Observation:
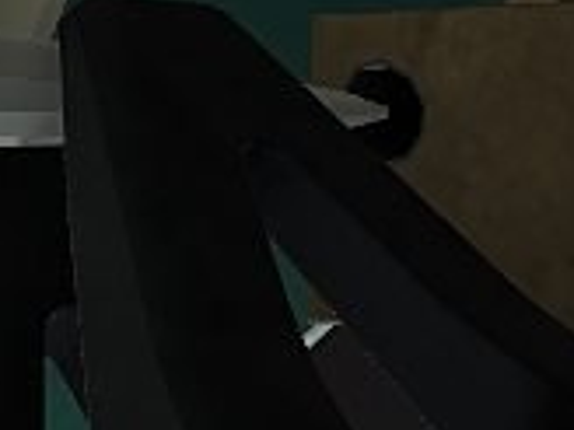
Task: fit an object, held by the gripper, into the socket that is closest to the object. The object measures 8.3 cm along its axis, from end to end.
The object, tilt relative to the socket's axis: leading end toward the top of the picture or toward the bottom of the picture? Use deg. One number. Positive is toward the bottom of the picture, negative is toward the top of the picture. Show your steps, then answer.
Leading end at (384, 112)
30 mm back along its center line: (159, 100)
If it were straight, that would be at (168, 106)
The difference has a component of 5.7 px toward the top of the picture
At about 13.22 px/mm, that's 5.7 / 13.22 = 0.4 mm
Its rear end leans asin(0.4 / 30) = 1° that way, so its leading end points toward the bottom of the picture
=> 1
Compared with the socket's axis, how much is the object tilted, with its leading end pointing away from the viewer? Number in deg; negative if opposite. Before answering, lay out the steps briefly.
If it were straight, the object would be seen about 33° from end-on
It's seen about 35° from end-on
Its rear end leans 35 - 33 = 2° away from the viewer, so its leading end points toward the viewer
=> -2
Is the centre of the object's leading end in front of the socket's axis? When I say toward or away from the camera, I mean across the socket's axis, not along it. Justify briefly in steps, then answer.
Leading end at (384, 112), socket at (381, 111)
Gap along the axis ≈ 1.9 mm
Pushed straight in, it lands at (396, 113)
Its miss has a component of 14.4 px toward the viewer
Scale that way ≈ 8.92 px/mm
Offset = 14.4 / 8.92 = 1.6 mm
=> yes
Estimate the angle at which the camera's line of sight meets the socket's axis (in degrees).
34
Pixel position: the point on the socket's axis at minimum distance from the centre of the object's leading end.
(370, 111)
